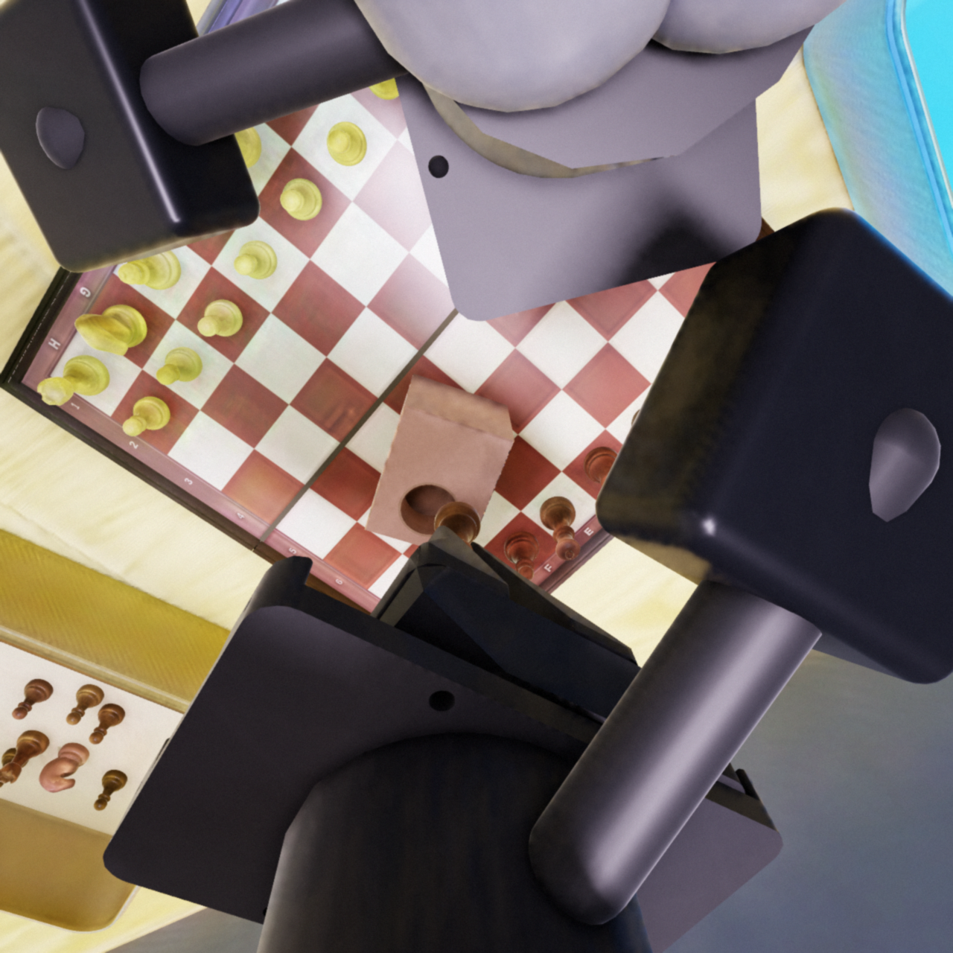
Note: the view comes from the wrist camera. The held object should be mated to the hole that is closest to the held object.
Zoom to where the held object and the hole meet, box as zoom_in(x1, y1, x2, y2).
zoom_in(390, 400, 600, 610)
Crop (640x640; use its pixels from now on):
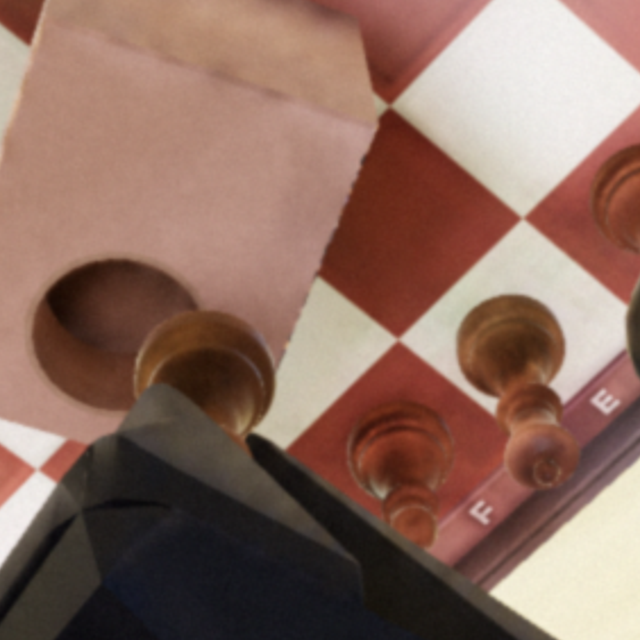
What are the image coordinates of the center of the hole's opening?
(118, 336)
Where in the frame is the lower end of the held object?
(205, 369)
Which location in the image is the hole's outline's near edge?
(122, 258)
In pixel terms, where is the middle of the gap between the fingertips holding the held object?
(180, 458)
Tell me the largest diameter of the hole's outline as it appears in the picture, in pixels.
173 px
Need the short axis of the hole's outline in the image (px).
151 px
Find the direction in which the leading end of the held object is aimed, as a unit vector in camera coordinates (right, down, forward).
[-0.04, -0.42, 0.91]
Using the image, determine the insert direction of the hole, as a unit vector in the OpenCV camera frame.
[-0.02, -0.42, 0.91]
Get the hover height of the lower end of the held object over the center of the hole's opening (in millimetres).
15.4 mm
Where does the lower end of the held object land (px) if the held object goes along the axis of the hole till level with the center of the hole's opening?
(206, 306)
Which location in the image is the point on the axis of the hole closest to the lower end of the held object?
(111, 401)
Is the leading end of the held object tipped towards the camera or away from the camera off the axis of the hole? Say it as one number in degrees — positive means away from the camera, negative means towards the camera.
0
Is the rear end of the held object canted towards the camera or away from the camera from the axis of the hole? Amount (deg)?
0°
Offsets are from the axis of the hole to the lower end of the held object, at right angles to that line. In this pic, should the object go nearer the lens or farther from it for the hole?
Farther
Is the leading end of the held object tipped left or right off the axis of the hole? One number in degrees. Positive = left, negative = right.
1
